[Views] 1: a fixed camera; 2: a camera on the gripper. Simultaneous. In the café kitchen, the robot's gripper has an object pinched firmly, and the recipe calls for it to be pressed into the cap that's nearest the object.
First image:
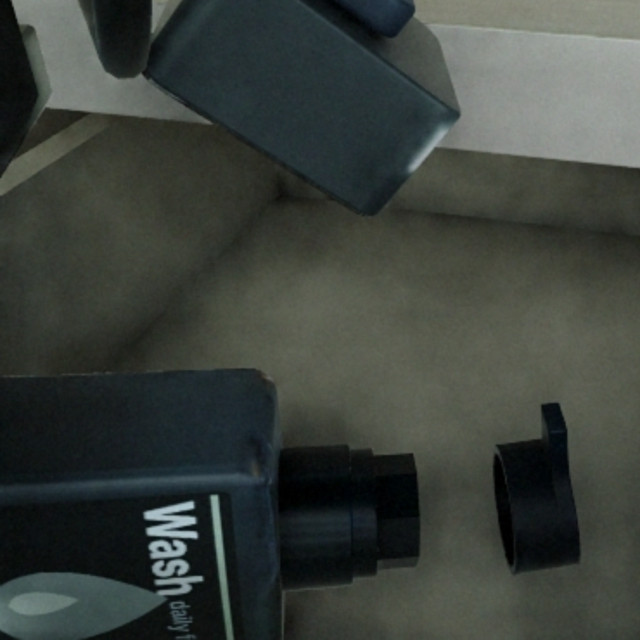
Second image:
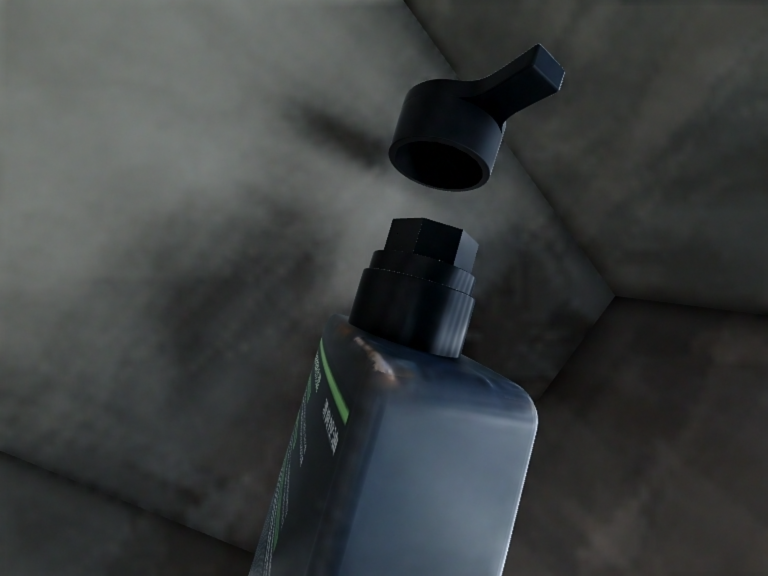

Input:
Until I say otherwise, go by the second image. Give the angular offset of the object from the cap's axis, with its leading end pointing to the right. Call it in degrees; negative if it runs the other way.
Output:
-1

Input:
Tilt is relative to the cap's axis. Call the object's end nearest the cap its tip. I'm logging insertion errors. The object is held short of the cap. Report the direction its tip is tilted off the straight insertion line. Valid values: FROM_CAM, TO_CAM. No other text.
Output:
FROM_CAM

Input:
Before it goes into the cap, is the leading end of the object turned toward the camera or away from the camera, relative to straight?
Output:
away

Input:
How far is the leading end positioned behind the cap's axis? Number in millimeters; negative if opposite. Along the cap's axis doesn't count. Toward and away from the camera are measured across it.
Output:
-5.3
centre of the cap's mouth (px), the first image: [503, 509]
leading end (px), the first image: [414, 509]
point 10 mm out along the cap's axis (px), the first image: [461, 516]
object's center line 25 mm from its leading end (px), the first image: [300, 517]
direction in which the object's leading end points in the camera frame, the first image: [0.97, -0.02, 0.23]
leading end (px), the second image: [431, 236]
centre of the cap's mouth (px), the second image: [437, 168]
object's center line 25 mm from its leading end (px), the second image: [406, 323]
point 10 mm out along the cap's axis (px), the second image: [427, 201]
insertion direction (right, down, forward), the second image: [0.29, -0.96, -0.03]
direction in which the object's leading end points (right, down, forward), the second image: [0.28, -0.96, 0.06]
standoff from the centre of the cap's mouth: 20.7 mm
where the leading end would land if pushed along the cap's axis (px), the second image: [454, 163]
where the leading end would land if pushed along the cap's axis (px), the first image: [504, 495]

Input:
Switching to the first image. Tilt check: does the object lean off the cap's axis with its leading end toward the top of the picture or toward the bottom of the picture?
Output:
down

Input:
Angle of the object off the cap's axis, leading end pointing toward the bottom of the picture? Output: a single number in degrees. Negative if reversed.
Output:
4
